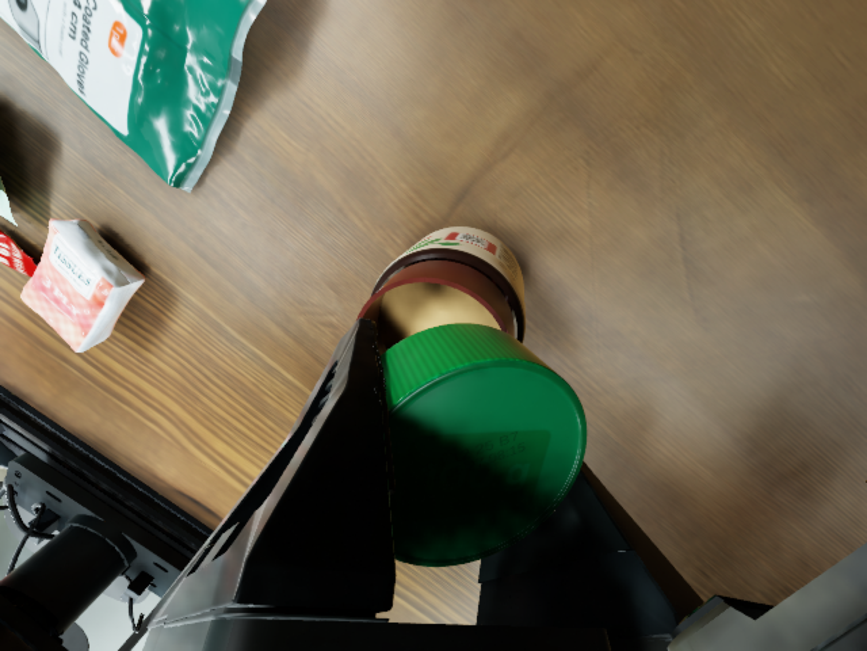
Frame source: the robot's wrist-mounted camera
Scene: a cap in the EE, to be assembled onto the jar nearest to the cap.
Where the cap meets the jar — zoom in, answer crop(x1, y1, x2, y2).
crop(270, 180, 610, 520)
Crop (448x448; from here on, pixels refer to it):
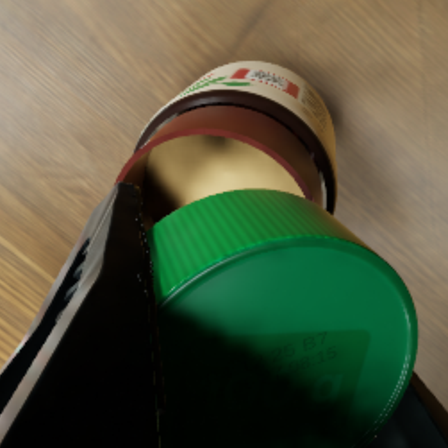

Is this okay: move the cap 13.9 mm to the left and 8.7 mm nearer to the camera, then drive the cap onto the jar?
No. Swing the cap's rear end 26° to the left and 12° further from the camera, pivoting on its leading end. Then make that move, and push it straight on.
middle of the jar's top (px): (210, 232)
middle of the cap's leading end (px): (237, 318)
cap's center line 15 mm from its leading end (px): (259, 358)
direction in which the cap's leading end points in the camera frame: [-0.28, -0.35, 0.90]
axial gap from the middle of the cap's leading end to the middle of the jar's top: 18.5 mm
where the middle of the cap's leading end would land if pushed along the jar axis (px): (249, 275)
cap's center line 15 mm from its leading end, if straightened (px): (226, 362)
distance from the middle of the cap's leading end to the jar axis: 16.5 mm
